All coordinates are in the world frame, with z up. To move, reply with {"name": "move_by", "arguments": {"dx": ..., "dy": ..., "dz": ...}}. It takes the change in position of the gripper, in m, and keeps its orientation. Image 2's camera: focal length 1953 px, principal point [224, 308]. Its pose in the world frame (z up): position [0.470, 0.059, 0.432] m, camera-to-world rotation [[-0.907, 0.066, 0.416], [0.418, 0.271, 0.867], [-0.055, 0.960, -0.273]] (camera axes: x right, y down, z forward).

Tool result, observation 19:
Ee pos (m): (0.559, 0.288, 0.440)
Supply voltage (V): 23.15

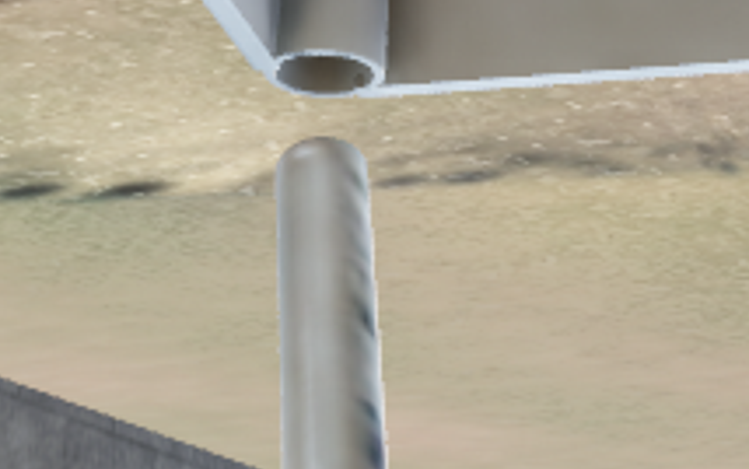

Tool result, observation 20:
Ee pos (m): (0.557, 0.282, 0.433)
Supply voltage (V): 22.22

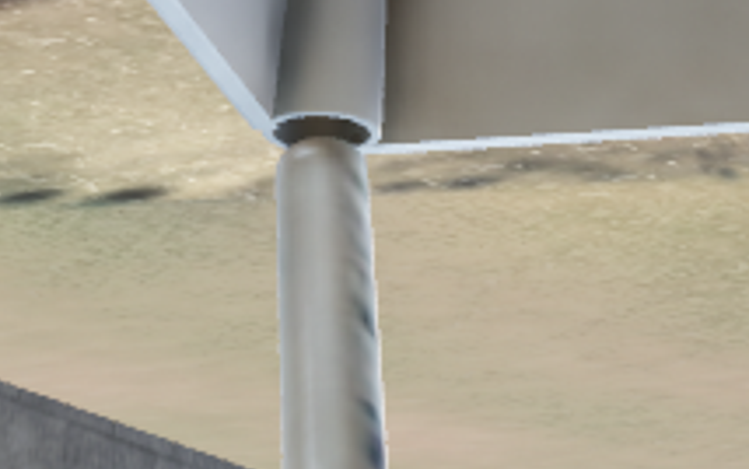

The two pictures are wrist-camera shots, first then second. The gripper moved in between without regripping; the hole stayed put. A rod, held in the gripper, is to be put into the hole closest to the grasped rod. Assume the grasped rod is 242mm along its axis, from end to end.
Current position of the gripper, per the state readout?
(0.557, 0.282, 0.433)
